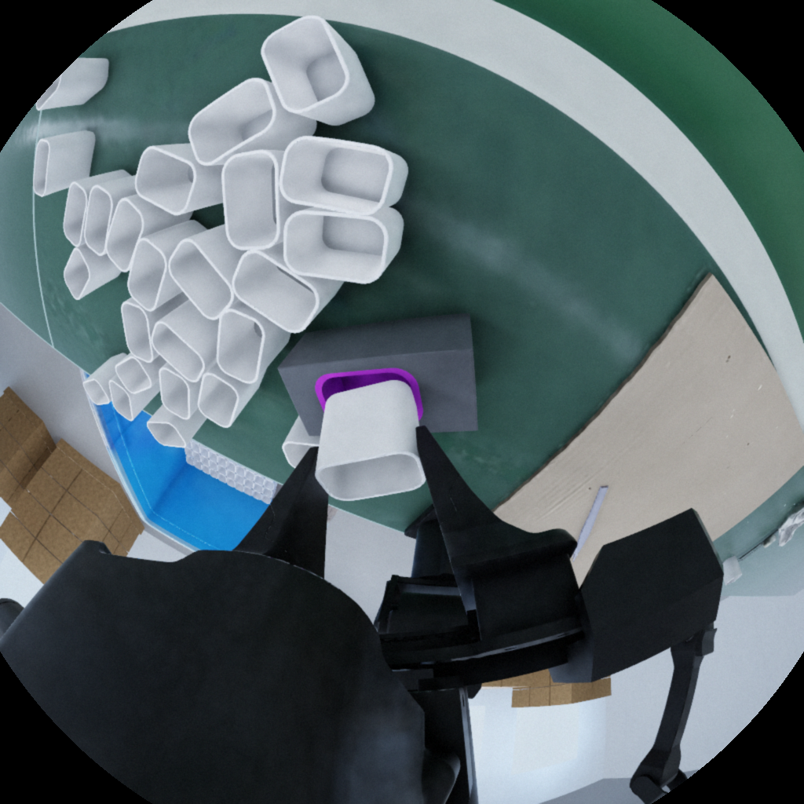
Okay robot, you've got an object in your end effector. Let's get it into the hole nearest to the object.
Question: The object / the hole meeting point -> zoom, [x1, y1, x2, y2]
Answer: [270, 380, 450, 560]
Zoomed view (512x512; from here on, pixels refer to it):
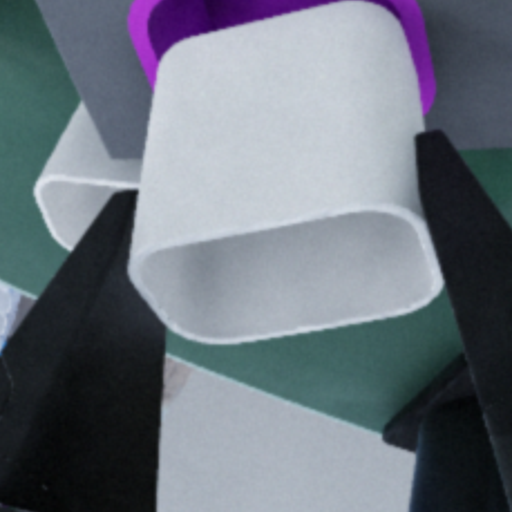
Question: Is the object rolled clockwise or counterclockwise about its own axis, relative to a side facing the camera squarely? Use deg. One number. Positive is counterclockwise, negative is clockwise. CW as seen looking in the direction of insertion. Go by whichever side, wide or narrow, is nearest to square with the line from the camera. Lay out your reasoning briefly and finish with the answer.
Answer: Across its leading end, its midline runs from [173, 103] to [410, 49]
Square to the camera, that would run from [164, 75] to [412, 78]
So it's rolled about 18° counterclockwise
Final answer: 18
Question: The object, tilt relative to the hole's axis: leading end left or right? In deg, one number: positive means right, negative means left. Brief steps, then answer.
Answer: Leading end at [288, 77]
30 mm back along its center line: [287, 215]
If it were straight, that would be at [244, 206]
The difference has a component of 42.9 px right
At about 6.82 px/mm, that's 42.9 / 6.82 = 6.3 mm
Its rear end leans asin(6.3 / 30) = 12° that way, so its leading end points left
Final answer: -12
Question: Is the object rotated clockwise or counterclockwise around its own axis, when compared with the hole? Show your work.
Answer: Across its leading end, its midline runs from [173, 103] to [410, 49]
Matched to the hole, that would run from [170, 98] to [411, 54]
So it's rolled about 3° counterclockwise
Final answer: counterclockwise
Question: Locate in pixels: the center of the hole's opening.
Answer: [278, 59]
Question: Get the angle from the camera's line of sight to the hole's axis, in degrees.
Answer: 41 deg
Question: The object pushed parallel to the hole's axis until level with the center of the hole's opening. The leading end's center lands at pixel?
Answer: [294, 58]
